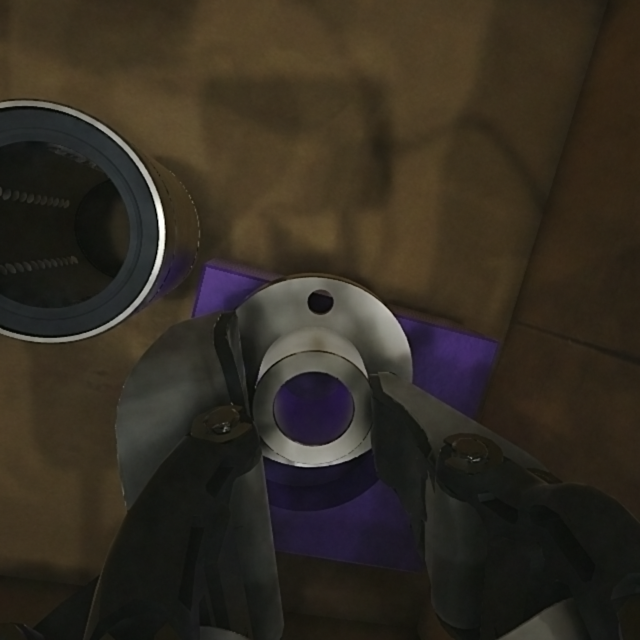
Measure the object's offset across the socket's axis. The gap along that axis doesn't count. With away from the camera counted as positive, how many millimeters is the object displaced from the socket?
-21.5 mm

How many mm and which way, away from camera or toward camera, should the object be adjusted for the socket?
21.5 mm away from the camera.

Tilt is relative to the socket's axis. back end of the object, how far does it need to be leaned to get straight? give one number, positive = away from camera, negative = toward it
-2.1°

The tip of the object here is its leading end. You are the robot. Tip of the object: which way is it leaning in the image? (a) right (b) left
a
